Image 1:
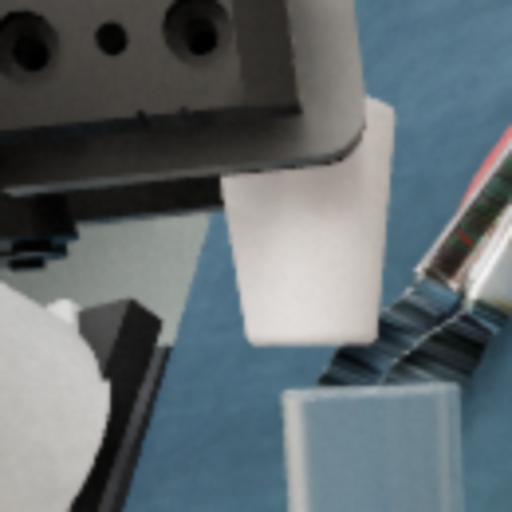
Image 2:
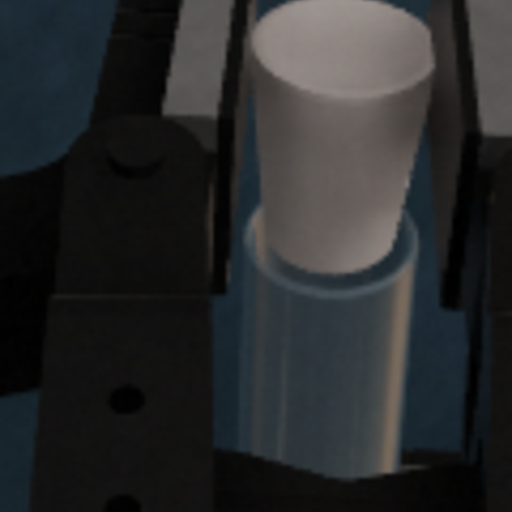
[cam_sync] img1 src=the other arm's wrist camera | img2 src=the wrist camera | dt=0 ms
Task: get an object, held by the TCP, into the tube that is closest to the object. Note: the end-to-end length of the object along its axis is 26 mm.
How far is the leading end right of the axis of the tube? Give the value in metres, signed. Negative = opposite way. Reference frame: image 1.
-0.007

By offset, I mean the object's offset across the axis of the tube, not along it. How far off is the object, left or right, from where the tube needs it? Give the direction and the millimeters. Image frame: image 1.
7 mm left

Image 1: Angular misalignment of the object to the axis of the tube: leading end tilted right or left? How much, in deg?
1 degree left
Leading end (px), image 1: (312, 343)
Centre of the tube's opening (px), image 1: (370, 386)
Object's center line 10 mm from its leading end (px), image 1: (309, 256)
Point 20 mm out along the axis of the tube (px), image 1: (361, 211)
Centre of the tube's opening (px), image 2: (331, 233)
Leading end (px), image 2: (329, 234)
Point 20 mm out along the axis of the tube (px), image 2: (340, 95)
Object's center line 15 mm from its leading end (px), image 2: (338, 126)
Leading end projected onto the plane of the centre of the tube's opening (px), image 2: (326, 269)
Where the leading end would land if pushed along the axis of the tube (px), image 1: (315, 388)

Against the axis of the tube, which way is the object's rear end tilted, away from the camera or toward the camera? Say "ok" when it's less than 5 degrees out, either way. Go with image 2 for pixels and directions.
ok
